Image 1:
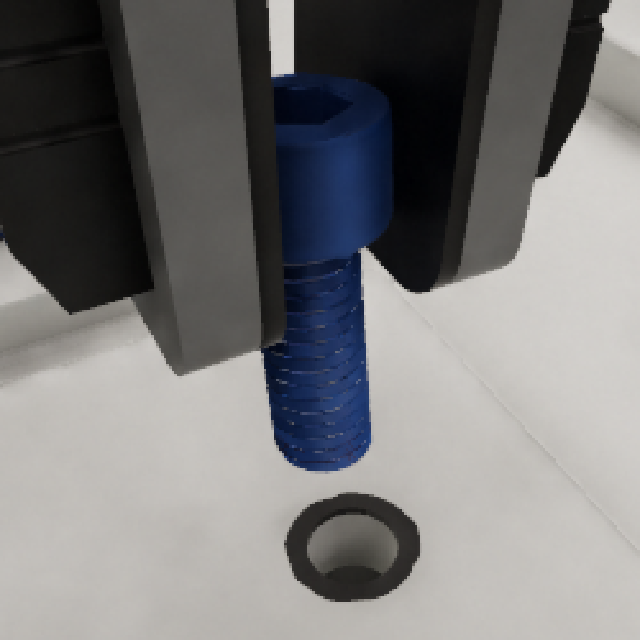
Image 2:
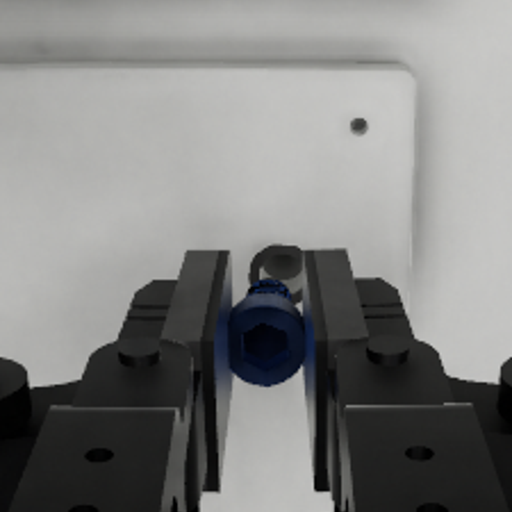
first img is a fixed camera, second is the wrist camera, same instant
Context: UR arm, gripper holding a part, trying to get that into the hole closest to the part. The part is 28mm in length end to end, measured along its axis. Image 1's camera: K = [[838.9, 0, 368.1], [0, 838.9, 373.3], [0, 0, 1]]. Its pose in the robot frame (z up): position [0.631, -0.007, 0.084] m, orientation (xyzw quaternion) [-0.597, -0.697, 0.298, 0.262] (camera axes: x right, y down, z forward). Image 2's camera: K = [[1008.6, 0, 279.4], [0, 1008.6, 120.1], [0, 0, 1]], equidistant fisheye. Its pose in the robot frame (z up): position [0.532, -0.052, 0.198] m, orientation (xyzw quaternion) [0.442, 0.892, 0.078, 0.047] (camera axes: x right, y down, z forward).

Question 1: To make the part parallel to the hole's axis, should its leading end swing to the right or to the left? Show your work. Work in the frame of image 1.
Leading end at (323, 438)
20 mm back along its center line: (305, 223)
If it were straight, that would be at (314, 238)
The difference has a component of 9.9 px to the left
At about 14.64 px/mm, that's 9.9 / 14.64 = 0.7 mm
Its back end leans asin(0.7 / 20) = 2° that way, so its leading end points to the right
So: left

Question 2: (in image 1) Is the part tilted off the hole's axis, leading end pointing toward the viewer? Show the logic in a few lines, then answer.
If it were straight, the part would be seen about 42° from end-on
It's seen about 48° from end-on
Its back end leans 48 - 42 = 6° away from the viewer, so its leading end points toward the viewer
So: yes

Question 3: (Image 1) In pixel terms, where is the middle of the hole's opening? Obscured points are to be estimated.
(352, 544)

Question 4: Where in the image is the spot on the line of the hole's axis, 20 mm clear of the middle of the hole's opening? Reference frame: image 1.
(351, 397)

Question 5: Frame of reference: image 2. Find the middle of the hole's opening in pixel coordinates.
(282, 276)

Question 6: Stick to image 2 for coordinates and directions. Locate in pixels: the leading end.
(268, 300)

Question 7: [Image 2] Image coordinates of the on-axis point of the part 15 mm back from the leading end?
(267, 323)

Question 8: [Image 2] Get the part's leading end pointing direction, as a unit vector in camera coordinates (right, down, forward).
[0.00, -0.07, 1.00]

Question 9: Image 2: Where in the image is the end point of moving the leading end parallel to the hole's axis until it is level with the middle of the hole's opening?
(270, 271)

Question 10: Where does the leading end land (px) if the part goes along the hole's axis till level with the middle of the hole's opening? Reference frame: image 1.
(327, 547)
